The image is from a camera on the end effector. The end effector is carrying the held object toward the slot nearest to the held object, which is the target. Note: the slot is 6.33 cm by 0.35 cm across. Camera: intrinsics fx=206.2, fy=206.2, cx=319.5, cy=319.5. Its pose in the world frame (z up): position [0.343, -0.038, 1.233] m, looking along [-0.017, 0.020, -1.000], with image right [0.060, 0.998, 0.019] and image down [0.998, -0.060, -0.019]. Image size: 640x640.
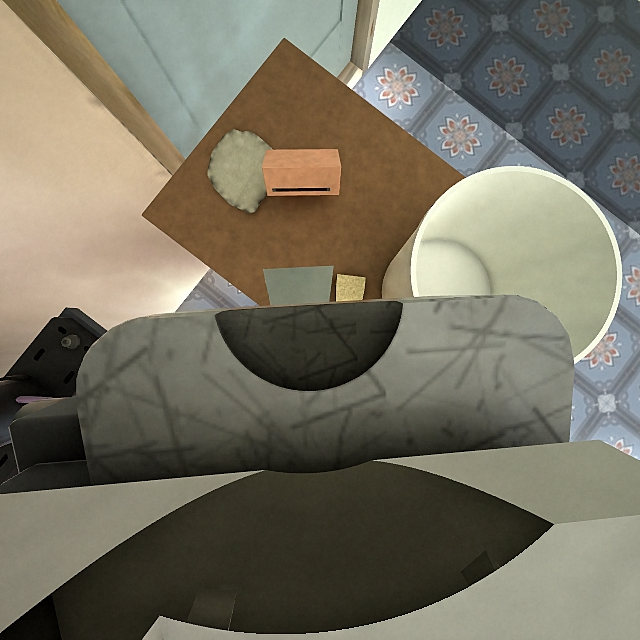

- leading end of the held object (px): x=298, y=267
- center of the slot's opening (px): x=301, y=189
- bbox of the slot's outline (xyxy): [275, 188, 326, 191]
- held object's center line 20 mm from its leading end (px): x=299, y=285
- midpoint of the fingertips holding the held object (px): x=304, y=393
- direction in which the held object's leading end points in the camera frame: [-0.09, -0.87, 0.49]
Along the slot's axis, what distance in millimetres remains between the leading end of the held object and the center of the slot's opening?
Hard to tell at this size: probably 118 to 150 mm. A closer look would help.
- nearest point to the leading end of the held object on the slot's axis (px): x=298, y=267
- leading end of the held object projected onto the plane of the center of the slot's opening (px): x=301, y=190
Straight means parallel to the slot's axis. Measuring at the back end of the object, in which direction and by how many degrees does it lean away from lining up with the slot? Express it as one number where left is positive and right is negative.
-3°
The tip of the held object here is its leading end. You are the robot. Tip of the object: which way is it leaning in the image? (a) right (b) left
b
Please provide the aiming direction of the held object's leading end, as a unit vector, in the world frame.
[-0.88, -0.02, -0.47]
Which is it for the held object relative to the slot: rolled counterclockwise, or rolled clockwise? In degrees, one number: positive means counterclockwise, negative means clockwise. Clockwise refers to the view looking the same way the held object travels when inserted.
0
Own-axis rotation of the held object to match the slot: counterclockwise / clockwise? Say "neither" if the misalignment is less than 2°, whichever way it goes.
neither
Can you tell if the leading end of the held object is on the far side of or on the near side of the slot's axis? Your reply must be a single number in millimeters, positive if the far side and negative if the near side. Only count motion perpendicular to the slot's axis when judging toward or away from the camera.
1
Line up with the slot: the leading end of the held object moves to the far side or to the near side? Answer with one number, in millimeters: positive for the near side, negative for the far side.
1
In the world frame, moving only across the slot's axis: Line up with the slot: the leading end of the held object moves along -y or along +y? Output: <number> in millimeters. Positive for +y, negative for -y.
0
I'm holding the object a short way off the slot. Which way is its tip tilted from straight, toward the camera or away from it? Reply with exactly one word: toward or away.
toward
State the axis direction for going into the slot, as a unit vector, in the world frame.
[-0.85, 0.03, -0.53]
